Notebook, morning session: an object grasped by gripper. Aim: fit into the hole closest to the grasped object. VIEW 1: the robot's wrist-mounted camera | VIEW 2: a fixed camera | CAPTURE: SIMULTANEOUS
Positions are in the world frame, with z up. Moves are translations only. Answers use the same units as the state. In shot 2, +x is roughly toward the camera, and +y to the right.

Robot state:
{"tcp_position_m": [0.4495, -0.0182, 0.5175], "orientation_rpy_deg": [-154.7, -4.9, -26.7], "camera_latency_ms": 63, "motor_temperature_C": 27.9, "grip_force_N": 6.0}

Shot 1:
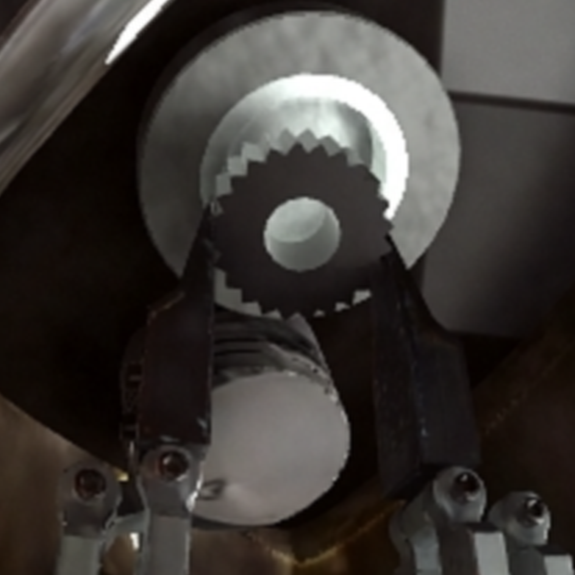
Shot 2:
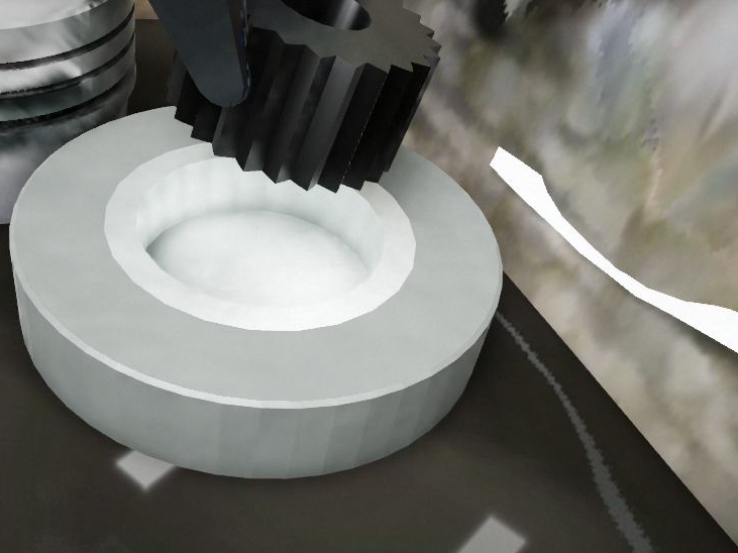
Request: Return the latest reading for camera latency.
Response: 63 ms
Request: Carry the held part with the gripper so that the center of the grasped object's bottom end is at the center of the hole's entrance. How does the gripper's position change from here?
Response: [0.0072, -0.0008, -0.0159]
